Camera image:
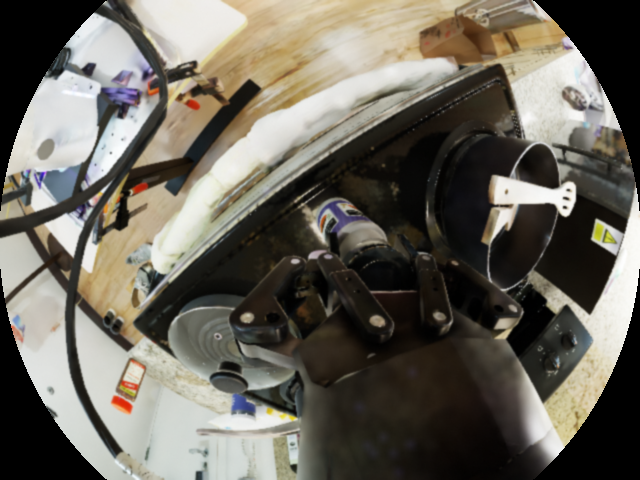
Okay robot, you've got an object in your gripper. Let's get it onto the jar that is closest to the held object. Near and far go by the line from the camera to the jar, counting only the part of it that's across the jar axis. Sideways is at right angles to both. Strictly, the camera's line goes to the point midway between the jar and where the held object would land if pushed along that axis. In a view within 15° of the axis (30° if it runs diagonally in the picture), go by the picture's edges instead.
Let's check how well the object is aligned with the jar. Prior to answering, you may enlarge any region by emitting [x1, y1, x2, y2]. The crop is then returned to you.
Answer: [300, 200, 410, 310]
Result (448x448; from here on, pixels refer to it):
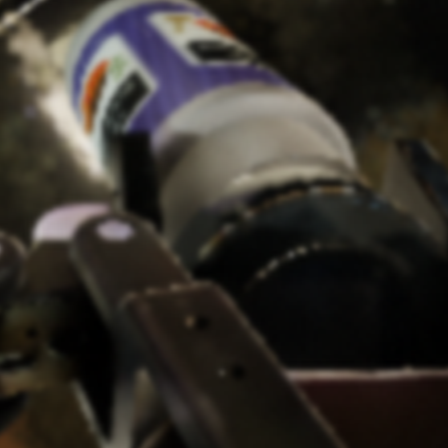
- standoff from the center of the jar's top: 1.55 cm
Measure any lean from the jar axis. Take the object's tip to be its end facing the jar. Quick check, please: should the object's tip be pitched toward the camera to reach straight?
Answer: Yes
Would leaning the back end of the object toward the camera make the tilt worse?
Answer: Yes
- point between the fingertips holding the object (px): (264, 178)
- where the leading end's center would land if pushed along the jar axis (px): (260, 256)
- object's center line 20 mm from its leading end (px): (323, 344)
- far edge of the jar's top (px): (332, 318)
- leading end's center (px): (292, 302)
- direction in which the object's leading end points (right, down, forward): [0.00, -0.15, 0.99]
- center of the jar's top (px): (286, 253)
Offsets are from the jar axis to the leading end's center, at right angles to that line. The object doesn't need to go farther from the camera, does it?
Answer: Yes, it does.
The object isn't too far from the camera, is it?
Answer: No, it isn't.
